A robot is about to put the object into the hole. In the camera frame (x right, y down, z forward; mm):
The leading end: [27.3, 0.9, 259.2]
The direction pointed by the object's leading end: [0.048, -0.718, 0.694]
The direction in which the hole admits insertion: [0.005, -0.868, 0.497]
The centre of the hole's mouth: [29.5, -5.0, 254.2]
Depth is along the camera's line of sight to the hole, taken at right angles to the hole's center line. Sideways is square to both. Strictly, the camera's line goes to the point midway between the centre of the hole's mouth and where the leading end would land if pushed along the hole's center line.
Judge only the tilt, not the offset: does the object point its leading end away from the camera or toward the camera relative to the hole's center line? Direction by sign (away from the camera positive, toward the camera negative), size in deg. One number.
14
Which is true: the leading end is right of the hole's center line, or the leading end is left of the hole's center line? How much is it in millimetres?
3.1 mm left
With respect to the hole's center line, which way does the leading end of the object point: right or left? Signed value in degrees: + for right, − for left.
1
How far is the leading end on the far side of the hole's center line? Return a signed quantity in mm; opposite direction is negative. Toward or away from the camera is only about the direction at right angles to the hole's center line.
6.9
